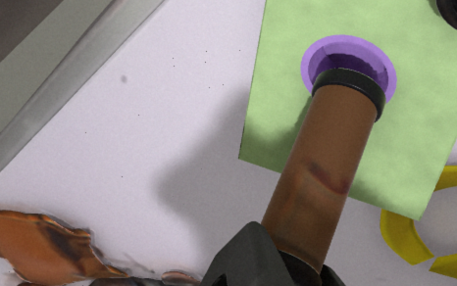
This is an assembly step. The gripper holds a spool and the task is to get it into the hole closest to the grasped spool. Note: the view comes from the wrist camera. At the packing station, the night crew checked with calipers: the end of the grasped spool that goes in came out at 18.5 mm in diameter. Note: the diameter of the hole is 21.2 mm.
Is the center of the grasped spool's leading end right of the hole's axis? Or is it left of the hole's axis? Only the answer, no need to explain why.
Right
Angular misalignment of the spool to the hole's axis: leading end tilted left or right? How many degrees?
0.6 degrees right
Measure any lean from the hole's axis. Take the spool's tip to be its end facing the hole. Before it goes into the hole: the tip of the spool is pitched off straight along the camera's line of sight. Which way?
Toward the lens
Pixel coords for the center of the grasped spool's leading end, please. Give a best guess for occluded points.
(351, 90)
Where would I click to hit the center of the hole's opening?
(347, 75)
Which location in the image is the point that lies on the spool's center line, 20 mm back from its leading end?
(326, 155)
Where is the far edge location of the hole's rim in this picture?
(336, 105)
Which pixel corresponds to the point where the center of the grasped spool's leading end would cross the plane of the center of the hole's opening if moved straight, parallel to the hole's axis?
(355, 78)
